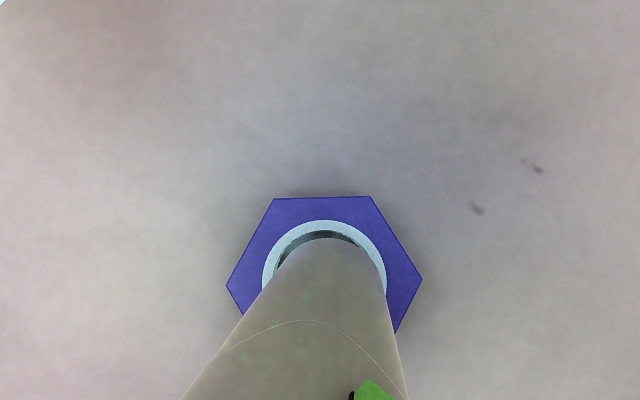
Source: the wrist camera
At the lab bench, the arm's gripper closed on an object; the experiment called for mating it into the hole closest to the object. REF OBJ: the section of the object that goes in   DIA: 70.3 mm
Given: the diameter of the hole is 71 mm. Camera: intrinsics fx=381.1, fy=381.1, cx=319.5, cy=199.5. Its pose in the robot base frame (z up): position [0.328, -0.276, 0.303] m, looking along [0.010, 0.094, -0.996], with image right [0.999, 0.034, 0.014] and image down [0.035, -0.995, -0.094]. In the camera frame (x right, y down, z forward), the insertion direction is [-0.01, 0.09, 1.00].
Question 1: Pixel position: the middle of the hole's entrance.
(324, 282)
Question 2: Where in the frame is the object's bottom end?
(329, 285)
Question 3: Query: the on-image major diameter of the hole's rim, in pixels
106
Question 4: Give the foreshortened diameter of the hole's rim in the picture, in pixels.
104
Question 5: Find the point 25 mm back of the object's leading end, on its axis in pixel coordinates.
(325, 305)
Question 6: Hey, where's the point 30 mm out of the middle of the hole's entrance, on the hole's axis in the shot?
(325, 288)
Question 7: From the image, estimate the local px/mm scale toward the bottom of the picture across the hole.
1.5
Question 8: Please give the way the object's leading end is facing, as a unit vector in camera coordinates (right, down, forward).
[0.12, -0.25, 0.96]
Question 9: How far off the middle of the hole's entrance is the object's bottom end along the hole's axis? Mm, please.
Unclear from nearly end-on: about 0 to 20 mm. A look from the side would help.
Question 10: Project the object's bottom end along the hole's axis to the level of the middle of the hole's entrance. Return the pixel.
(328, 283)
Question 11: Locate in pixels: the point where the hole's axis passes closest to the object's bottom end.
(324, 284)
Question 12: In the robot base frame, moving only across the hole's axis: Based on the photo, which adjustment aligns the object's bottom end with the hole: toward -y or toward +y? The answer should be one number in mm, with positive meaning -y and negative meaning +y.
-0.5
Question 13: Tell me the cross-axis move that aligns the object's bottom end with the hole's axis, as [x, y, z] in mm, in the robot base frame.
[-3.1, 0.5, 0.0]
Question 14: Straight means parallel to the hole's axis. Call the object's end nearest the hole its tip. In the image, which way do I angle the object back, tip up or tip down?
Tip down
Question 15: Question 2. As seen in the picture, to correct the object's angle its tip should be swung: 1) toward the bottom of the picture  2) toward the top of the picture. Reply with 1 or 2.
1
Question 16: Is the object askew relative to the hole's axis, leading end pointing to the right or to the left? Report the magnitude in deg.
8° right
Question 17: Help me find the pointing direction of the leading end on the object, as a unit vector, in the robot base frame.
[0.12, 0.34, -0.93]
